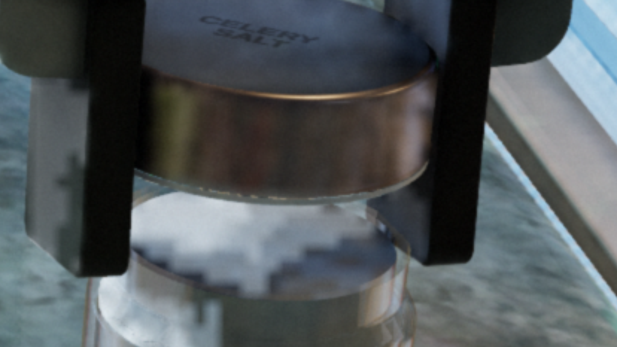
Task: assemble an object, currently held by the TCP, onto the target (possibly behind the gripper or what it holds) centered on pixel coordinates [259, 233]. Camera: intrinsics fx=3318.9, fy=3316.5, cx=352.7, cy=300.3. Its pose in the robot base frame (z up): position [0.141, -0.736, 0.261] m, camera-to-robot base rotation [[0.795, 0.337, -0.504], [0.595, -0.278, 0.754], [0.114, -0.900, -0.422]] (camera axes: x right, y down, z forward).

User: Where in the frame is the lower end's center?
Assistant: (256, 142)
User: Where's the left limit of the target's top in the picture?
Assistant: (106, 216)
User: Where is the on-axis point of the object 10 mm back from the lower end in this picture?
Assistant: (263, 70)
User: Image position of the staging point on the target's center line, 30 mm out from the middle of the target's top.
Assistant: (283, 20)
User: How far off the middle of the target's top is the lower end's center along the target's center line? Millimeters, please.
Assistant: 12.3 mm
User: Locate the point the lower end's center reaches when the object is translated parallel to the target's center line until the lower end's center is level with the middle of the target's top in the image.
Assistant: (246, 228)
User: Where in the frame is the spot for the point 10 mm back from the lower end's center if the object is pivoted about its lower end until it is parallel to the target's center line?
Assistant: (264, 71)
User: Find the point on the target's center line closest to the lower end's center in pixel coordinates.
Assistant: (269, 147)
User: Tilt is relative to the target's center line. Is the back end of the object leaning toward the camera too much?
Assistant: No
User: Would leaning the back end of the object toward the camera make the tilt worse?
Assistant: No
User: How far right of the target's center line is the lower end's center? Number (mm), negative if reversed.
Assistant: -1.7
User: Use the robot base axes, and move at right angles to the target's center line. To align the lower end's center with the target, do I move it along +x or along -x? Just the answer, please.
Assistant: +x
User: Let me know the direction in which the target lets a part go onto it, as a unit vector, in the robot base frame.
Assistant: [0.00, 0.00, -1.00]
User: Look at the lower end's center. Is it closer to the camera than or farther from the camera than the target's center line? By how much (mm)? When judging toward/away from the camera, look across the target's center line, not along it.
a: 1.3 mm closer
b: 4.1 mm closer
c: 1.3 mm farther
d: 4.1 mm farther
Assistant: c
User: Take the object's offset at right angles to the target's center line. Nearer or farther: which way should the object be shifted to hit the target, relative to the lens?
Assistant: Nearer
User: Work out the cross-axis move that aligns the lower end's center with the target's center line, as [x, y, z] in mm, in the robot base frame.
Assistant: [2.2, 0.0, 0.0]
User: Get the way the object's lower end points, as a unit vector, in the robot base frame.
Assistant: [0.03, -0.03, -1.00]
